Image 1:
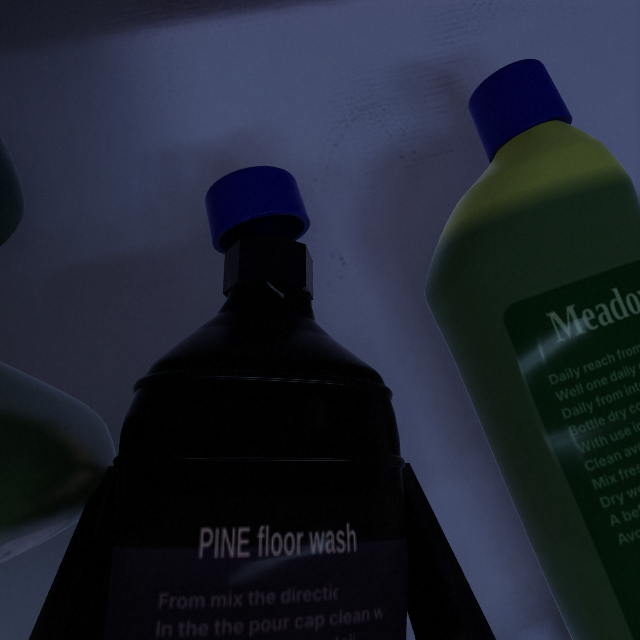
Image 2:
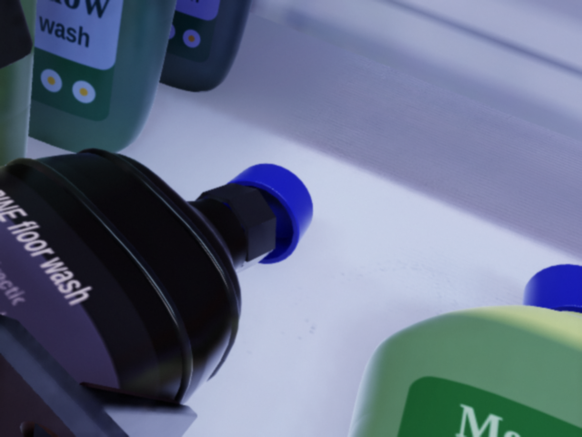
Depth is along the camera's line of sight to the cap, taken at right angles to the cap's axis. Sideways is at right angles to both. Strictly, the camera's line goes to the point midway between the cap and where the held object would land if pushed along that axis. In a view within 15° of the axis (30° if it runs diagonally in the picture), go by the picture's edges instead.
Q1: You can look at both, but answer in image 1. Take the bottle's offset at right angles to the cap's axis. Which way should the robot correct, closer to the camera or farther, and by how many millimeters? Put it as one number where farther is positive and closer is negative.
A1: +6 mm
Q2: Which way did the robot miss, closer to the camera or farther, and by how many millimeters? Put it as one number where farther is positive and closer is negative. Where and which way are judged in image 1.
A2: -6 mm
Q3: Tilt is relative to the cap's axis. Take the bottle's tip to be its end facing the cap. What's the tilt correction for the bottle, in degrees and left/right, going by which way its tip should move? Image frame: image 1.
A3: 15° left
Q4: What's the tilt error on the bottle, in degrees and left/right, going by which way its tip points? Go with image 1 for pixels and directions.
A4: 15° right
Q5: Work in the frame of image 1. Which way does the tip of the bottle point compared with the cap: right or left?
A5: Right
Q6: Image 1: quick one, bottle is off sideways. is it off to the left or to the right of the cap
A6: to the right
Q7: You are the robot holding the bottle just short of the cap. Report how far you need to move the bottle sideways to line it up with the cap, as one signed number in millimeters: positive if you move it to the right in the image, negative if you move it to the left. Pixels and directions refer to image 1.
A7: -1 mm
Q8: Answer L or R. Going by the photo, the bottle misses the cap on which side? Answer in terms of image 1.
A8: R
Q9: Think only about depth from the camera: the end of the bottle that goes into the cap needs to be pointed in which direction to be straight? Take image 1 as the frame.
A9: Toward the camera
